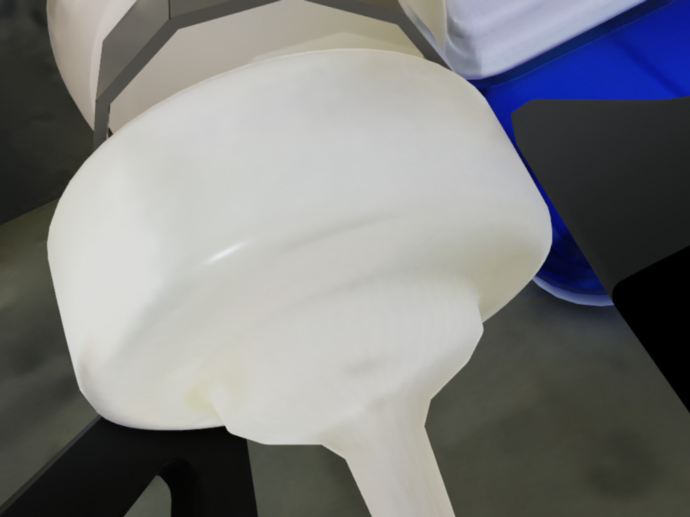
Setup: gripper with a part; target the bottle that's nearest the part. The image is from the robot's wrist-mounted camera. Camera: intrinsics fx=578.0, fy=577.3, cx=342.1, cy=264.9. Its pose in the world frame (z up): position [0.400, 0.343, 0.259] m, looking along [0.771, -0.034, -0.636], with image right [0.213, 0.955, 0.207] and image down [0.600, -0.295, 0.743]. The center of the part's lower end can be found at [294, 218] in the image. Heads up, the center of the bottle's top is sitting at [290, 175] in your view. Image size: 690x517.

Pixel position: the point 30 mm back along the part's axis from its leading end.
[388, 449]
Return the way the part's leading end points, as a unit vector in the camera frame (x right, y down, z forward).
[-0.36, -0.84, 0.39]
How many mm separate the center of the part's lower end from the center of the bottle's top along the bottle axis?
8.3 mm
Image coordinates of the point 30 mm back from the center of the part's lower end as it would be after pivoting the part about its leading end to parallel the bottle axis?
[344, 442]
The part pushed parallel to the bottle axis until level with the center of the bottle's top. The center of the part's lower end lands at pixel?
[285, 176]
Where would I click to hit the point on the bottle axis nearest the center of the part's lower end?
[300, 217]
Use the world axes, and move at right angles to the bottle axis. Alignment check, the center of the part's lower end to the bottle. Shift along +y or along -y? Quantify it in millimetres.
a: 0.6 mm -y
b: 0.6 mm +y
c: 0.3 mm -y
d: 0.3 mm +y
b
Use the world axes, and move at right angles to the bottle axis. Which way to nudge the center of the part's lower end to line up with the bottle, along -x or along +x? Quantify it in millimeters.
+x, 0.2 mm
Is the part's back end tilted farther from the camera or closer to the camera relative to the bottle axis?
Farther
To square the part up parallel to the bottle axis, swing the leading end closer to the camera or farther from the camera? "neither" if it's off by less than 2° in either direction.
Farther
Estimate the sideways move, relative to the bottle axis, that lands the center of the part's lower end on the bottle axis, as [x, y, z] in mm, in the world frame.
[0.2, 0.6, 0.0]
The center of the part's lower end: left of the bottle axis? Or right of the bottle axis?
Left
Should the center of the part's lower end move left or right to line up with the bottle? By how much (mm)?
Right, 0.7 mm
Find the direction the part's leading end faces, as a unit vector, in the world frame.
[-0.28, -0.11, -0.95]
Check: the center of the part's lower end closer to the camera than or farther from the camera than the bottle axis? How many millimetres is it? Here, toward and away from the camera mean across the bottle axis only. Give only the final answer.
Closer, 0.1 mm
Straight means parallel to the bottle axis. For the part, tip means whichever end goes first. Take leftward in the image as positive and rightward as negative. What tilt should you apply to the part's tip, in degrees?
-8°
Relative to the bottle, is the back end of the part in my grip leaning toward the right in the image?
Yes
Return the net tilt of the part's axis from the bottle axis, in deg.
17°
